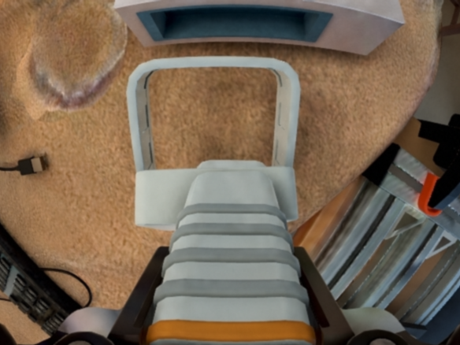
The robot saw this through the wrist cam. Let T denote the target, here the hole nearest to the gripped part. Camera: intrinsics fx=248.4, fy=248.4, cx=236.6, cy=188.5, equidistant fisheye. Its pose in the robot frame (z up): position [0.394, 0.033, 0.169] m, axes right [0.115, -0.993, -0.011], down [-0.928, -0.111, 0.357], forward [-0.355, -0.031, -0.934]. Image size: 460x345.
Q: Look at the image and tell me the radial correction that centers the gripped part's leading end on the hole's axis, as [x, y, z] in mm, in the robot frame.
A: [0.7, -9.2, -0.9]

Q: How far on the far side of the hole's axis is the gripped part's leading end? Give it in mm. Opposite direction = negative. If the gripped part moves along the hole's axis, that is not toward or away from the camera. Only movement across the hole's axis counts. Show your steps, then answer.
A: Leading end at (213, 57), hole at (234, 22)
Gap along the axis ≈ 20.3 mm
Pushed straight in, it lands at (215, 21)
Its miss has a component of 0.3 px nearer to the camera
Scale that way ≈ 1.08 px/mm
Offset = 0.3 / 1.08 = 0.3 mm
Answer: -0.3

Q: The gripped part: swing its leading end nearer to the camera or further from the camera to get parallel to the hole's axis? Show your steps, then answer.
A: If it were straight, the gripped part would be seen about 64° from end-on
It's seen about 88° from end-on
Its rear end leans 88 - 64 = 24° further from the camera, so its leading end points nearer to the camera
Answer: further

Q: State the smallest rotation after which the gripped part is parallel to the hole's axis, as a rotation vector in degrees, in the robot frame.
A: [-2, 24, 1]

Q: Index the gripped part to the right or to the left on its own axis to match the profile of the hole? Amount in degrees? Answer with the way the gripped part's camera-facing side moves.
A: left, 6°

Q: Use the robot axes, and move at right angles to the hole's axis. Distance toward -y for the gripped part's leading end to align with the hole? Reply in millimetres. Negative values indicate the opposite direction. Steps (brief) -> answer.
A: Move to the right ≈ 9.3 mm, along [0.09, -0.99, -0.07]
Move further from the camera ≈ 0.3 mm, along [-0.29, 0.04, -0.96]
y: 9.3 × -0.99 + 0.3 × 0.04 = -9.2 mm
Answer: +9.2

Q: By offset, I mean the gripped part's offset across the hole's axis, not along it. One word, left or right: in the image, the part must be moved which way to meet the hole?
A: right

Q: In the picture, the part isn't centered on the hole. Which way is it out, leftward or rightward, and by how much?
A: Leftward, 9.3 mm
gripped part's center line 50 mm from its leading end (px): (214, 157)
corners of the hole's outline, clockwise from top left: (149, 13), (319, 13), (305, 39), (163, 38)
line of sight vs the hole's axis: 56°
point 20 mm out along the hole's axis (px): (233, 57)
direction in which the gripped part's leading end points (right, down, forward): [0.02, -0.88, -0.48]
